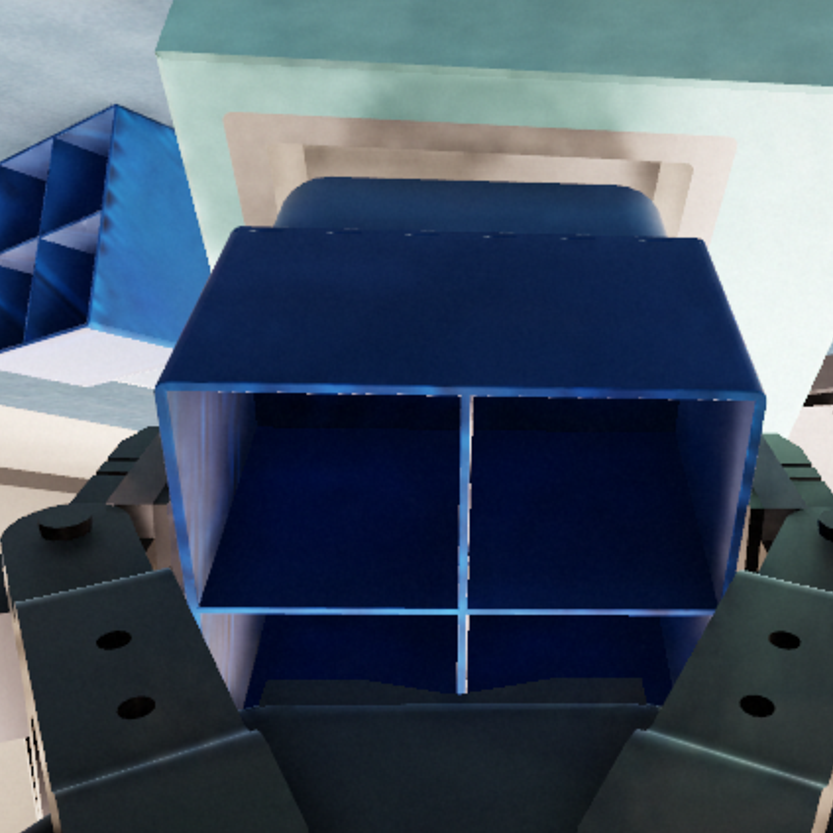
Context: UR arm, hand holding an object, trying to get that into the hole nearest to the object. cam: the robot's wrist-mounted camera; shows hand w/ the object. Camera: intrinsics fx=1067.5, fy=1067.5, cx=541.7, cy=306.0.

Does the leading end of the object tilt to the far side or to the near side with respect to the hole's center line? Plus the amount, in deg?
Far side, 21.4°

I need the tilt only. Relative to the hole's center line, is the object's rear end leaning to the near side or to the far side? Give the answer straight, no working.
Near side

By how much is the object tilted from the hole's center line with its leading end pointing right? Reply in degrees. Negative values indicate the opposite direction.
-0.5

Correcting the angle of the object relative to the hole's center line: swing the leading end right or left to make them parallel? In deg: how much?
Right, 0.5°

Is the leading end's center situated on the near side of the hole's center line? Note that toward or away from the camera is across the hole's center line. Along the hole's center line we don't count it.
Yes

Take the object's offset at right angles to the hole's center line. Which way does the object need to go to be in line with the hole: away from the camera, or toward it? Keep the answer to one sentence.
It needs to go away from the camera.

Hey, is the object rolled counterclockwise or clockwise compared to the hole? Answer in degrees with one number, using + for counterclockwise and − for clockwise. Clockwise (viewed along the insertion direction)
+0.8

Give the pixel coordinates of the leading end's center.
(471, 347)

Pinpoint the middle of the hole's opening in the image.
(478, 291)

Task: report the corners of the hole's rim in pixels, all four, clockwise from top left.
(265, 142), (695, 163), (636, 402), (308, 390)

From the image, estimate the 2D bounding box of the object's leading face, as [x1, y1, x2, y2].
[274, 173, 669, 491]

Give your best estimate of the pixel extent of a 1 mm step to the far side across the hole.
3.6

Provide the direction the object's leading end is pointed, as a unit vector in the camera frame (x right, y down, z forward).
[-0.04, -0.49, 0.87]

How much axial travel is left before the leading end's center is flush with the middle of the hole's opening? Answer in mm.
14.9 mm

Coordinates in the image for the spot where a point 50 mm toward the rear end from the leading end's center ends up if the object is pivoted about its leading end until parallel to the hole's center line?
(457, 640)

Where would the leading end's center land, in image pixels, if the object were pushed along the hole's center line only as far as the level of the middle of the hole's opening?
(474, 279)

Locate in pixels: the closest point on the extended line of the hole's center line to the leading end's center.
(475, 359)
